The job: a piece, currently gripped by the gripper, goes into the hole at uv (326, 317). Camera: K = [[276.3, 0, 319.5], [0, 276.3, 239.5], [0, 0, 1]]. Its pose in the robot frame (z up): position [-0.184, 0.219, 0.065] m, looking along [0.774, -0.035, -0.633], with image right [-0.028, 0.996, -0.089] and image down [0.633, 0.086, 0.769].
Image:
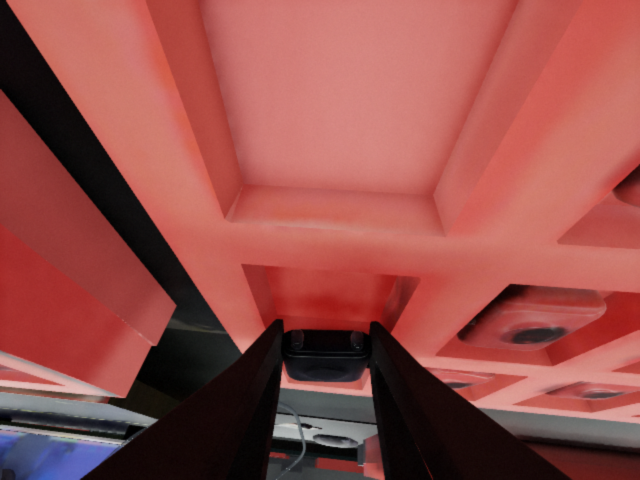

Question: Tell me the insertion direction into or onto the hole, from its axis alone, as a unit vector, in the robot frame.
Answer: [0.00, 0.00, -1.00]
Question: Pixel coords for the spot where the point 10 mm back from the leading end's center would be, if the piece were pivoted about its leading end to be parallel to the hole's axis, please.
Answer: [323, 373]
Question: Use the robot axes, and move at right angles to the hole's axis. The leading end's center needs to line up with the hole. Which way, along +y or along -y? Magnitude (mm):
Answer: -y, 0.9 mm
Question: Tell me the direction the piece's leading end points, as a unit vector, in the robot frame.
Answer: [0.02, -0.07, -1.00]
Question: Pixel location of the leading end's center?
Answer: [325, 347]
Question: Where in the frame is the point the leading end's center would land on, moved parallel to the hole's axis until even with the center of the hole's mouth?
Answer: [325, 344]
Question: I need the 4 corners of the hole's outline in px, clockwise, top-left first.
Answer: [239, 261], [423, 276], [381, 351], [269, 341]
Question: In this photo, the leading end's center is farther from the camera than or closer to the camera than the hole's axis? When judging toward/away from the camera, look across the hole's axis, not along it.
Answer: farther
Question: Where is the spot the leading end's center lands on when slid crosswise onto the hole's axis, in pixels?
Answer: [326, 321]
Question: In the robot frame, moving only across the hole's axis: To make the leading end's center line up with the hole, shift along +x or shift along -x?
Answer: -x
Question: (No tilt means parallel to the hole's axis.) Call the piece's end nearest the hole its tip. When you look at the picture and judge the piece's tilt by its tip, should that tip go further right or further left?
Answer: The tip should go further right.
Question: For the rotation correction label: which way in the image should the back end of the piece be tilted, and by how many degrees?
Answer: Left, 3.9°
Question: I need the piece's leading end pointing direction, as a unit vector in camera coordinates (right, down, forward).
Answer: [0.02, -0.76, 0.65]
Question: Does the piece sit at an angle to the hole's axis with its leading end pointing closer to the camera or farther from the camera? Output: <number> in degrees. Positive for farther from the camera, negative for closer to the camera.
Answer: 0.9
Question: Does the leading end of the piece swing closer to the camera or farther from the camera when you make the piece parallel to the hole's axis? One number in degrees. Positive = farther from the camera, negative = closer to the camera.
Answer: -0.9
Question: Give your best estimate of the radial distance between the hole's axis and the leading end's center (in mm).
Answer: 27.9 mm
